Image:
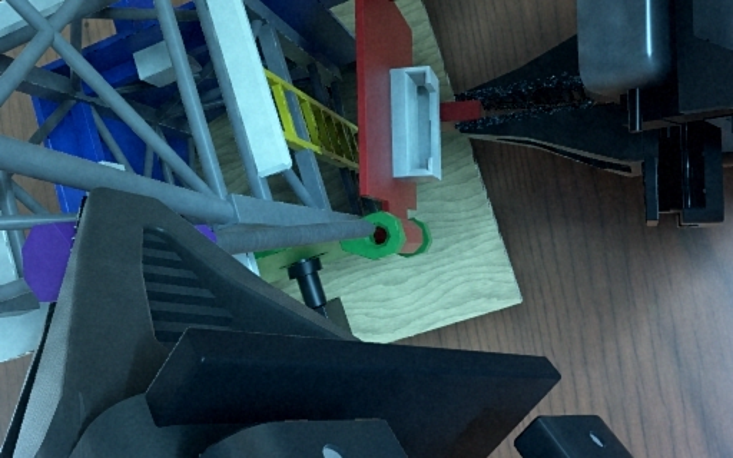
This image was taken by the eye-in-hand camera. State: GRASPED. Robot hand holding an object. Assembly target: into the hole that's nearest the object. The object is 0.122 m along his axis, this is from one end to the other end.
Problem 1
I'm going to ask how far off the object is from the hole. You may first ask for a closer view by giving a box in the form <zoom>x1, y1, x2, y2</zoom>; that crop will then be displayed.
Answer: <zoom>300, 160, 450, 310</zoom>
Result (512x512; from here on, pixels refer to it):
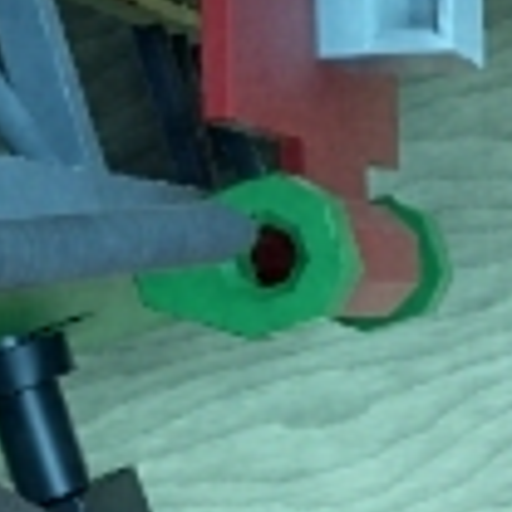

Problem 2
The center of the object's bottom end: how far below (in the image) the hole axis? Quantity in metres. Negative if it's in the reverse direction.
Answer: -0.0022

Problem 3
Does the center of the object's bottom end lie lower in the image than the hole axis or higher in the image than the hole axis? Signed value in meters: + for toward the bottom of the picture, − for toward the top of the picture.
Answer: -0.0022

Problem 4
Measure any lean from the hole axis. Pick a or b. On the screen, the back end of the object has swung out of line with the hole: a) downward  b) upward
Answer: a

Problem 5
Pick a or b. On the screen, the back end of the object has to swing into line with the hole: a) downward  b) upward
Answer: b
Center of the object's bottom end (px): (249, 229)
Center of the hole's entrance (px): (262, 255)
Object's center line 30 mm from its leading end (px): (71, 248)
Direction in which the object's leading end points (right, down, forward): [0.52, -0.06, 0.85]
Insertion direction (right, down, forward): [0.24, 0.03, 0.97]
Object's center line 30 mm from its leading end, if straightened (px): (166, 219)
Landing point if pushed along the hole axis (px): (293, 234)
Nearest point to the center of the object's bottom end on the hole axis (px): (215, 252)
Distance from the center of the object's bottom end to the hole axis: 0.0040 m
